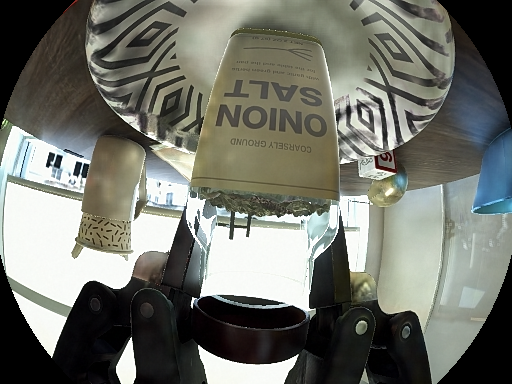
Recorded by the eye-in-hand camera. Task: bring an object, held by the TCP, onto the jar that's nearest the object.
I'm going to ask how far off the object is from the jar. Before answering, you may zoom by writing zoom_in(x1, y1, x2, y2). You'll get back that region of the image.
zoom_in(160, 184, 360, 384)
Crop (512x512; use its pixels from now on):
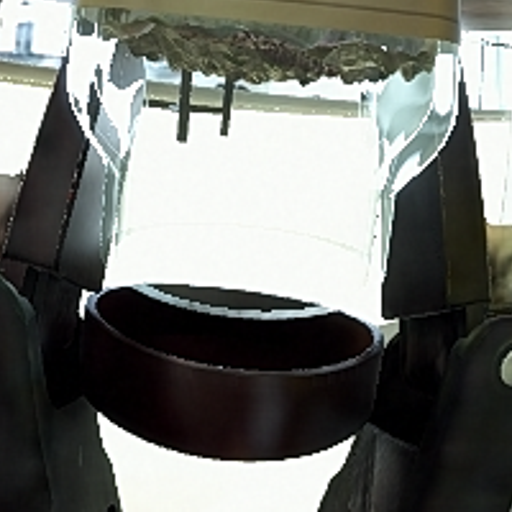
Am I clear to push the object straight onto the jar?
Not yet. Swing the object's rear end 10° away from the viewer, pivoting on its leading end. Shift the object 3.0 mm toward the viewer. Then push it straight on.
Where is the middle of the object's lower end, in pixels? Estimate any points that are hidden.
x=235, y=318
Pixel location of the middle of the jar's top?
x=242, y=258
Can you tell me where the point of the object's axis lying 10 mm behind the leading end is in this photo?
x=226, y=376
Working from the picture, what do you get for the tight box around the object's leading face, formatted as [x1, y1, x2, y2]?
[84, 281, 384, 375]
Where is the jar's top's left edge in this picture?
x=106, y=238
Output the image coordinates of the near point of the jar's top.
x=236, y=318
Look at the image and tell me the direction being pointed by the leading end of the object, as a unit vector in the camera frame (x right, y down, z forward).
[0.13, -0.93, 0.34]
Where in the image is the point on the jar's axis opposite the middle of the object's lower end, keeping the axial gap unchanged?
x=235, y=327
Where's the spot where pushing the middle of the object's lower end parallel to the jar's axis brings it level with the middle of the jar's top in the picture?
x=242, y=251
